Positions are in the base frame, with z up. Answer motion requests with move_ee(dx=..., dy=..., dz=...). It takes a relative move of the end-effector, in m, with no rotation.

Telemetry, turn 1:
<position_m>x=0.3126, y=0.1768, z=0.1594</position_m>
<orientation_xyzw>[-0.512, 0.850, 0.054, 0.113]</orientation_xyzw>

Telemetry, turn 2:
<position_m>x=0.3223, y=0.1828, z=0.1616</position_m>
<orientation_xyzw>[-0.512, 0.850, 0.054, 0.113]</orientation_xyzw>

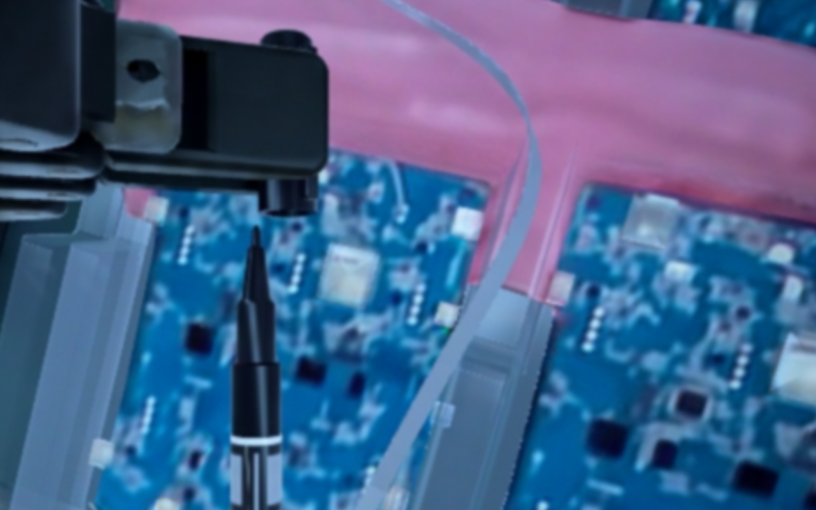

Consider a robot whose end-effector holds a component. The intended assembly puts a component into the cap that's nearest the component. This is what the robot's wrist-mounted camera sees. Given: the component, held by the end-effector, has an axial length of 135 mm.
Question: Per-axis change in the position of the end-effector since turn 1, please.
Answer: x=0.0097, y=0.0060, z=0.0022
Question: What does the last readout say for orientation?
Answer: [-0.512, 0.850, 0.054, 0.113]
